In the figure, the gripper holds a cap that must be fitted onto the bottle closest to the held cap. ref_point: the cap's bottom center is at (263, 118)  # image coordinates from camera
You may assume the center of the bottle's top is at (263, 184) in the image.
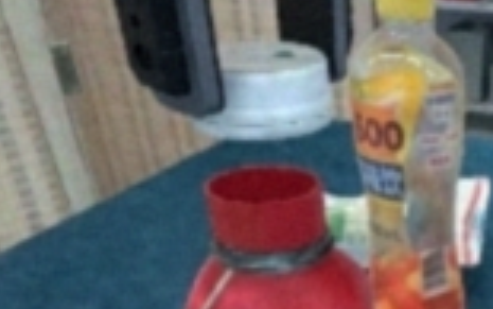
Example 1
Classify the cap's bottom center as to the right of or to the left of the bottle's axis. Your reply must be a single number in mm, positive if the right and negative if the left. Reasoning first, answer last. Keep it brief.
Bottom at (263, 118), bottle at (263, 184)
Gap along the axis ≈ 17.8 mm
Pushed straight on, it lands at (271, 178)
Its miss has a component of 8.9 px to the right
Scale that way ≈ 3.39 px/mm
Offset = 8.9 / 3.39 = 2.6 mm
So: 2.6
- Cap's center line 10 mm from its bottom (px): (257, 83)
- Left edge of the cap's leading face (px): (190, 122)
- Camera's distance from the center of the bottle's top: 24.3 cm
